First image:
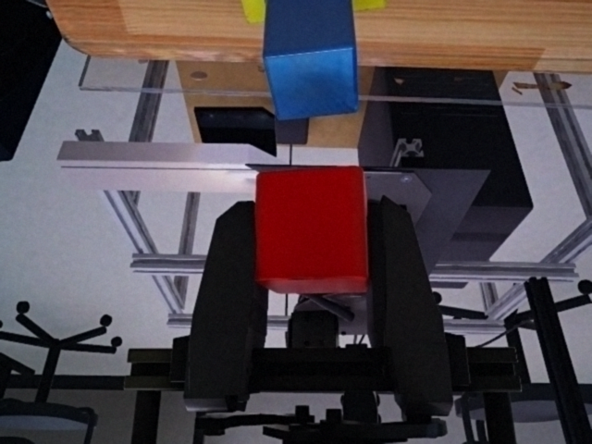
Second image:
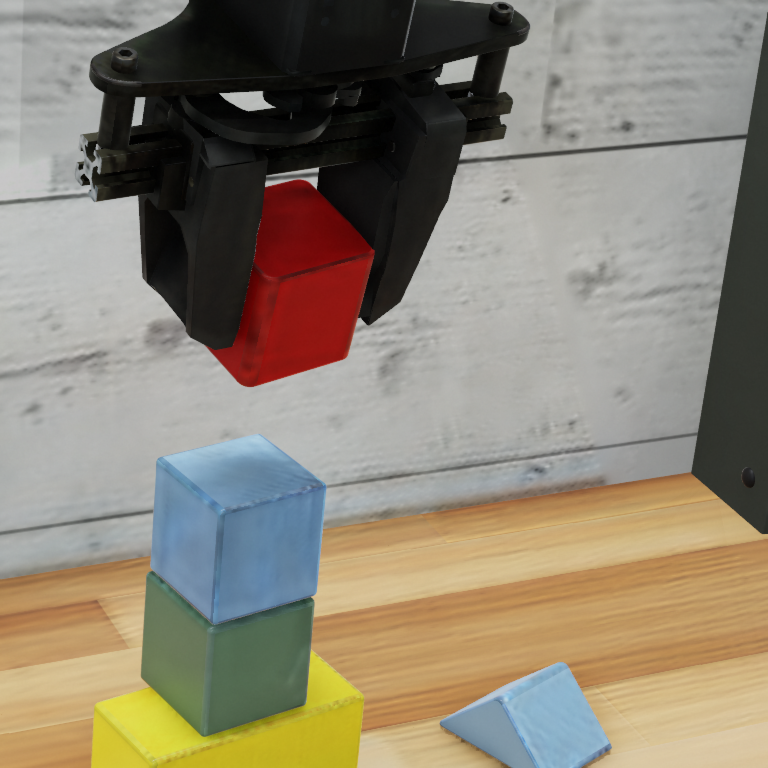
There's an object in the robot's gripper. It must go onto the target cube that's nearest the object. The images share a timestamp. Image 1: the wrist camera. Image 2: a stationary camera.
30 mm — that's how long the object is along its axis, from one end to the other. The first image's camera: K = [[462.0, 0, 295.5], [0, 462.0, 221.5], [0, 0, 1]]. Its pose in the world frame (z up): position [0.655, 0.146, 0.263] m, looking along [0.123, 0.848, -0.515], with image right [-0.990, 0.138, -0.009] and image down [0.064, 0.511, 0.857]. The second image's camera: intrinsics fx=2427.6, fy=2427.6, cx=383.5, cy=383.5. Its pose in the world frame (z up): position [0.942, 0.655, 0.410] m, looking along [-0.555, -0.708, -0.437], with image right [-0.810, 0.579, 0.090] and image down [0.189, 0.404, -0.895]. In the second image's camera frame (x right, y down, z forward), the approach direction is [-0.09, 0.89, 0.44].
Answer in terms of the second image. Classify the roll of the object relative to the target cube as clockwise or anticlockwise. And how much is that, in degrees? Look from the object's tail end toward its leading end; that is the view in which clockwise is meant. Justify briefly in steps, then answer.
Across its leading end, its midline runs from [206, 351] to [316, 319]
Matched to the target cube, that would run from [205, 349] to [318, 321]
So it's rolled about 3° anticlockwise
=> Anticlockwise, 3°

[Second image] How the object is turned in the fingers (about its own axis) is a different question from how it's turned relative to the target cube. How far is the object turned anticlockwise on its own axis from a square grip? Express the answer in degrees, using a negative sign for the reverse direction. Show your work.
Across its leading end, its midline runs from [206, 351] to [316, 319]
Square in the fingers, that would run from [203, 346] to [319, 323]
So it's rolled about 6° anticlockwise
=> +6

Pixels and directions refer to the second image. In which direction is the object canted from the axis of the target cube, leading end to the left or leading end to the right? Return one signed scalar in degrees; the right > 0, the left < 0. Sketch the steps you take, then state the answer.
Leading end at [262, 335]
20 mm back along its center line: [279, 263]
If it were straight, that would be at [268, 251]
The difference has a component of 11.3 px to the right
At about 4.65 px/mm, that's 11.3 / 4.65 = 2.4 mm
Its tail end leans asin(2.4 / 20) = 7° that way, so its leading end points to the left
=> -7

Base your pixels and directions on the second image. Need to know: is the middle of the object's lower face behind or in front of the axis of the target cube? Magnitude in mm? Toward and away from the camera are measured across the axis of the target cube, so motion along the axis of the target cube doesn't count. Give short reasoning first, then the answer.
The second image: leading end at [262, 335], target cube at [241, 469]
The first image: leading end at [315, 186], target cube at [313, 87]
Let g be the gap along the axis, d the offset away from the second image's camera, and s the offset to the right in the second image
s ≈ 2.4 mm
In the second image it looks 29.8 mm out along the axis: 0.88 g + 0.47 d = 29.8
In the first image it looks 28.0 mm out along the axis: 0.68 g - 0.64 d + 0.36 s = 28.0
Solving: g = 36.1 mm, d = -4.1 mm
=> In front, 4.1 mm

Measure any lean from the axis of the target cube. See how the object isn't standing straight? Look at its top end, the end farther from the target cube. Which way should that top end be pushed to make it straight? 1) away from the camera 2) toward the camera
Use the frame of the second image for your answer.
1

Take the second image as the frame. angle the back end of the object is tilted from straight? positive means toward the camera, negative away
+13°
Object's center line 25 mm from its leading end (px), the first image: [315, 269]
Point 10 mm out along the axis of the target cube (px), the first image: [313, 109]
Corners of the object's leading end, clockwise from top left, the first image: [253, 171], [362, 163], [367, 198], [277, 203]
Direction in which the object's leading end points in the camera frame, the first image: [0.00, -0.96, 0.27]
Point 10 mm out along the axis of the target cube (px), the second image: [244, 430]
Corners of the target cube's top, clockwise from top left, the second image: [153, 455], [260, 430], [330, 483], [220, 511]
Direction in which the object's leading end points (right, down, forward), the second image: [-0.21, 0.75, 0.62]
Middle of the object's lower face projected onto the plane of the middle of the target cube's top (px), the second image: [251, 479]
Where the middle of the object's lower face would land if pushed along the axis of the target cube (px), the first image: [313, 98]
